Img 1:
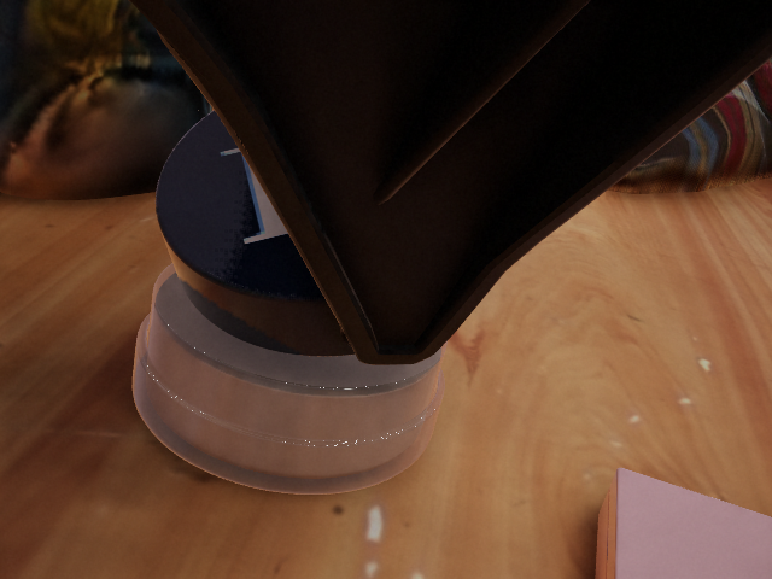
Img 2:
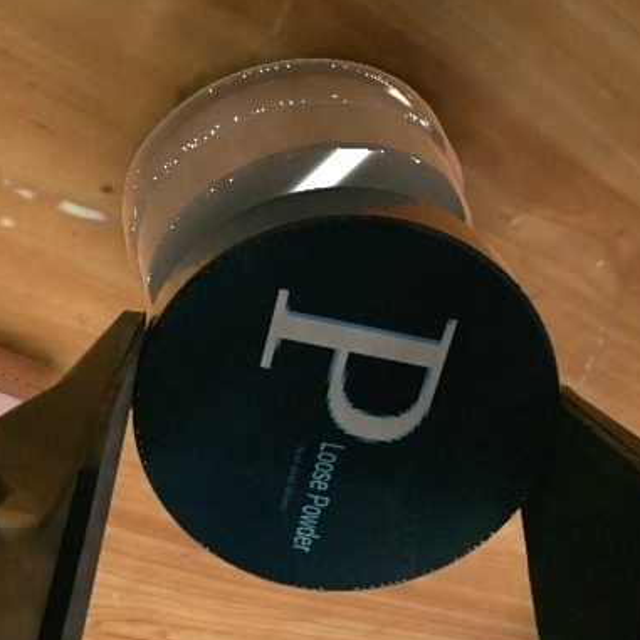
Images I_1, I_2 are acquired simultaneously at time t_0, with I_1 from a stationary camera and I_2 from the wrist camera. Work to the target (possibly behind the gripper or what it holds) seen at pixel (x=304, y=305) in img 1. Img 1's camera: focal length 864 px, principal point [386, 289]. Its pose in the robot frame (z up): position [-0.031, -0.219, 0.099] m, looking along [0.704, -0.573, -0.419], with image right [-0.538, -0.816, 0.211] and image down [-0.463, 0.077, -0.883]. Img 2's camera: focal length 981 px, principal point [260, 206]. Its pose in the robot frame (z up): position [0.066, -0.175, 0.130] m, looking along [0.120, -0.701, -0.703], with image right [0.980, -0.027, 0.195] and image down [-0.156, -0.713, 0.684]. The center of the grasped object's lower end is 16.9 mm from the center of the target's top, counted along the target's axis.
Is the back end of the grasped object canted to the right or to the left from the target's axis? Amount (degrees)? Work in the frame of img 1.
16° left
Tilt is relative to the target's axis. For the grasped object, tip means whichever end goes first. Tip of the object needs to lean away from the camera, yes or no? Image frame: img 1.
No
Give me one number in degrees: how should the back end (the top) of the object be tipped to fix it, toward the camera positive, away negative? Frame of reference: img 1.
-23°
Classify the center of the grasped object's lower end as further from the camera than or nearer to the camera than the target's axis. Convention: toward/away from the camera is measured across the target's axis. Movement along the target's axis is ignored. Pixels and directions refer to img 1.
further
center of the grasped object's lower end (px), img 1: [343, 224]
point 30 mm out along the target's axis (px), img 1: [333, 159]
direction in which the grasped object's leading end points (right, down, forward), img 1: [0.09, 0.68, 0.73]
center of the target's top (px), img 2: [313, 275]
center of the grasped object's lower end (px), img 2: [338, 372]
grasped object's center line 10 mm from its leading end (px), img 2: [344, 404]
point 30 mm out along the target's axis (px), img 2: [359, 422]
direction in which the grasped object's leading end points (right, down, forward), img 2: [-0.01, -0.32, 0.95]
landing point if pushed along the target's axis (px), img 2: [314, 295]
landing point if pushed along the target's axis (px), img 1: [327, 302]
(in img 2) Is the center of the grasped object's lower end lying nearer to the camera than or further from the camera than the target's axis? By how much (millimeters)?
5.2 mm further
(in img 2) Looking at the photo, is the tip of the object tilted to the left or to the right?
To the right.
